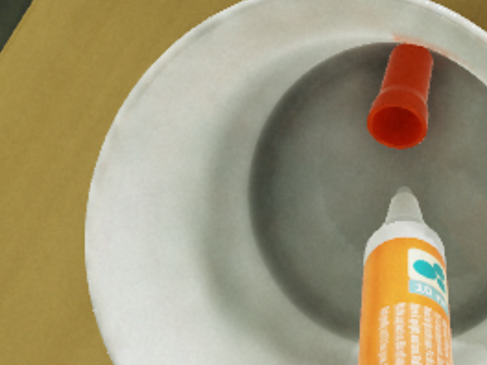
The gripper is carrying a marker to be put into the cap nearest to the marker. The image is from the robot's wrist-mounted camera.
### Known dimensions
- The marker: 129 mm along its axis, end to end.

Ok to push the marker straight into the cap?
Not yet. Tilt the marker's tail end 6 deg left and 17 deg to the far side, pivoting on its leading end. Shift the marker 4.8 mm left. Then push it straight in.
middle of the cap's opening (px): (396, 126)
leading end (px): (404, 191)
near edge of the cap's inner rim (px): (400, 107)
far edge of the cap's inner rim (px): (393, 144)
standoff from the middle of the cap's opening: 19.3 mm
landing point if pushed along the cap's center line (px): (414, 135)
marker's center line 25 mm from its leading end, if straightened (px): (387, 279)
